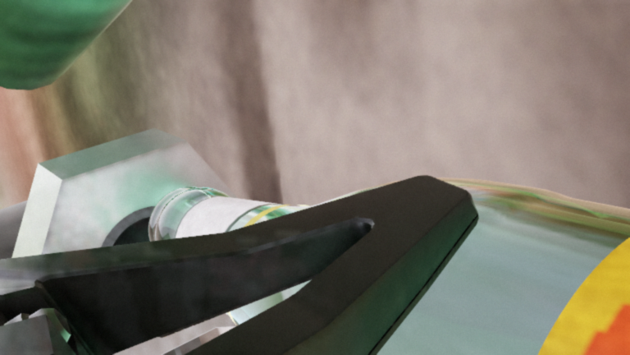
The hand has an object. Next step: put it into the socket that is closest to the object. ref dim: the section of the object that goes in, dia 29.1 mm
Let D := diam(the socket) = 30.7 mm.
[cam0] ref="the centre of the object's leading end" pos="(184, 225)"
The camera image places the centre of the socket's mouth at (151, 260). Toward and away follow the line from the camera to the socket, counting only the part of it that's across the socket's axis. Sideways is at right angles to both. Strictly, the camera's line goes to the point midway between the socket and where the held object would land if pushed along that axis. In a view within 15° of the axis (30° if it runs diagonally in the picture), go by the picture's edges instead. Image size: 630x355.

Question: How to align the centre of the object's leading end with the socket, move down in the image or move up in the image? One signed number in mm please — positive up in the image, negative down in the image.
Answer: -15.5
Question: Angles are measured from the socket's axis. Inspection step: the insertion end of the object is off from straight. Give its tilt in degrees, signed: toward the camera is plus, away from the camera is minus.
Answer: -5°
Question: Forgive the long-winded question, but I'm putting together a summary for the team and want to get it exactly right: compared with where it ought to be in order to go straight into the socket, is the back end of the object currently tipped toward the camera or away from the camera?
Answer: Toward
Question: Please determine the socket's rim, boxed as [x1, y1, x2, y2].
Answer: [107, 216, 192, 303]
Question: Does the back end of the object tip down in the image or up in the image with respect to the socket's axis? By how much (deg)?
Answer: 2 deg up
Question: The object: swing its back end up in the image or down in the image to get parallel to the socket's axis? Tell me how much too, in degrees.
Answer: 2 deg down
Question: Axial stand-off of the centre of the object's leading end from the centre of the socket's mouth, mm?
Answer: 6.5 mm
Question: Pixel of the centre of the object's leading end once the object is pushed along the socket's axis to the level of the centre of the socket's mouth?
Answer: (175, 219)
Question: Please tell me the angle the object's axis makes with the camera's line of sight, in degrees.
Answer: 27
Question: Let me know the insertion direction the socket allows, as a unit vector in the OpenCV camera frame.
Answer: [-0.61, -0.22, 0.76]
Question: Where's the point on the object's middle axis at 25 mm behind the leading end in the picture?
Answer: (218, 241)
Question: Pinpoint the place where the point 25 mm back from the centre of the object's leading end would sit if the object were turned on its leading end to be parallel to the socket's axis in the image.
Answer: (222, 247)
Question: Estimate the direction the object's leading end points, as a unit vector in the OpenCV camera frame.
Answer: [-0.57, -0.14, 0.81]
